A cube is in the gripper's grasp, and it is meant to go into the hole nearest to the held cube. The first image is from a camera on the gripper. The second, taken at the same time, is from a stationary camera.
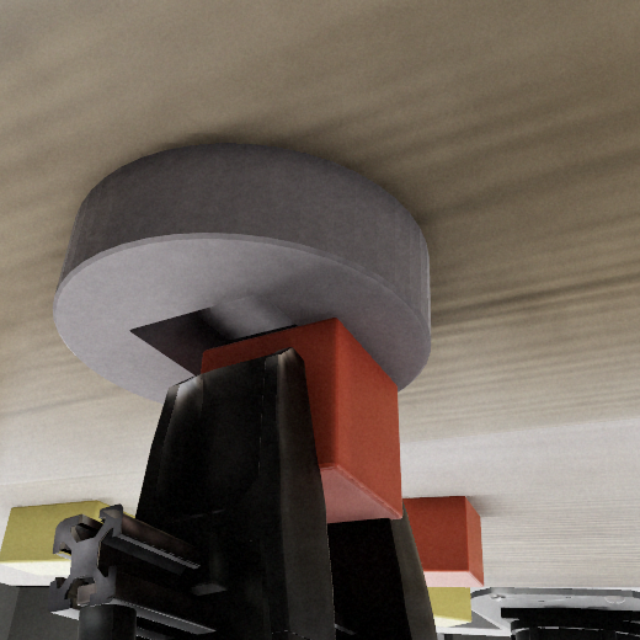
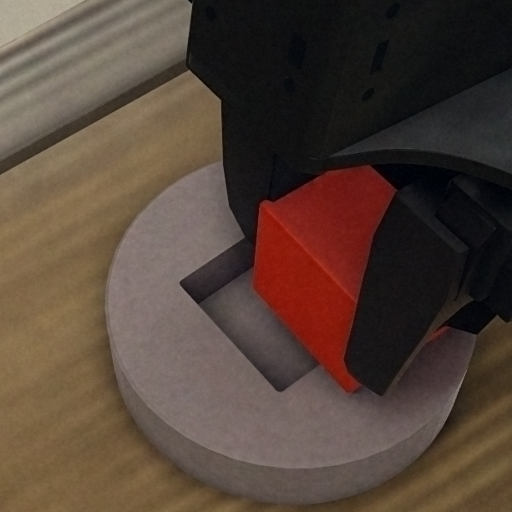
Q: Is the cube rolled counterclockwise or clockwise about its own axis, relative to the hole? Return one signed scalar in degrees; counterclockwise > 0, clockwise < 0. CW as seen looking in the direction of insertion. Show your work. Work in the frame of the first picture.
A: Across its leading end, its midline runs from (241, 381) to (370, 352)
Matched to the hole, that would run from (242, 382) to (368, 351)
So it's rolled about 2° clockwise
Answer: -2
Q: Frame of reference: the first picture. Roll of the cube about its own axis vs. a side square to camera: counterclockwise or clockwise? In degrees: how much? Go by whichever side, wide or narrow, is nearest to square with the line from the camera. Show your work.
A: Across its leading end, its midline runs from (241, 381) to (370, 352)
Square to the camera, that would run from (230, 365) to (375, 370)
So it's rolled about 29° counterclockwise
Answer: 29° counterclockwise
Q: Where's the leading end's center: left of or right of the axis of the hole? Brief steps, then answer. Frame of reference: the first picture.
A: Leading end at (302, 367), hole at (238, 350)
Gap along the axis ≈ 0.7 mm
Pushed straight in, it lands at (302, 364)
Its miss has a component of 64.8 px right
Scale that way ≈ 5.05 px/mm
Offset = 64.8 / 5.05 = 12.8 mm
Answer: right
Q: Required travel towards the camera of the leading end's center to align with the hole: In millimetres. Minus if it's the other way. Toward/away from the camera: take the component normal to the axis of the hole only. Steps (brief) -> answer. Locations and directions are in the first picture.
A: The first picture: leading end at (302, 367), hole at (238, 350)
The second picture: leading end at (355, 303), hole at (287, 293)
Let g be the gap along the axis, d the offset away from the first picture's camera, and s the offset to the right in the first picture
s ≈ 12.8 mm
In the first picture it looks 1.9 mm out along the axis: 0.89 g + 0.46 d - 0.02 s = 1.9
In the second picture it looks -0.6 mm out along the axis: 0.52 g - 0.84 d + 0.15 s = -0.6
Solving: g = 0.7 mm, d = 3.4 mm
Answer: 3.4
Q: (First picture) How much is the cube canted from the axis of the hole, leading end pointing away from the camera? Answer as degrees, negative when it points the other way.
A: 2
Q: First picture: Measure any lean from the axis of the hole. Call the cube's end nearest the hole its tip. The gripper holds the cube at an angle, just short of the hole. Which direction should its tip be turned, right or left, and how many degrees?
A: Right, 2 degrees
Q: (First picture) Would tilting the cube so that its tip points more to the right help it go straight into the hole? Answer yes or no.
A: yes
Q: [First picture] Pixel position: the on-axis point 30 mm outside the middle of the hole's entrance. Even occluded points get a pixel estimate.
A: (221, 499)
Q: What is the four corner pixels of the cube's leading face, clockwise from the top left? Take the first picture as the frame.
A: (201, 349), (336, 314), (398, 384), (275, 408)
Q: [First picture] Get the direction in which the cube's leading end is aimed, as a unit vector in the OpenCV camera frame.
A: [0.07, -0.87, 0.49]
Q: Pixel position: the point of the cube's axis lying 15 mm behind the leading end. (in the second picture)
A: (365, 259)
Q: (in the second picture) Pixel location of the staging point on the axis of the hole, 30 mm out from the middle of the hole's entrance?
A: (295, 206)
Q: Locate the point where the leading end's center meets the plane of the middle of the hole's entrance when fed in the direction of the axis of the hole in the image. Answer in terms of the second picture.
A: (355, 305)
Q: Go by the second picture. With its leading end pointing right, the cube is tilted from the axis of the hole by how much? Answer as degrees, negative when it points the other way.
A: -1
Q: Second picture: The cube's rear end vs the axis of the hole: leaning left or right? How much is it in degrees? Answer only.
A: 1° right
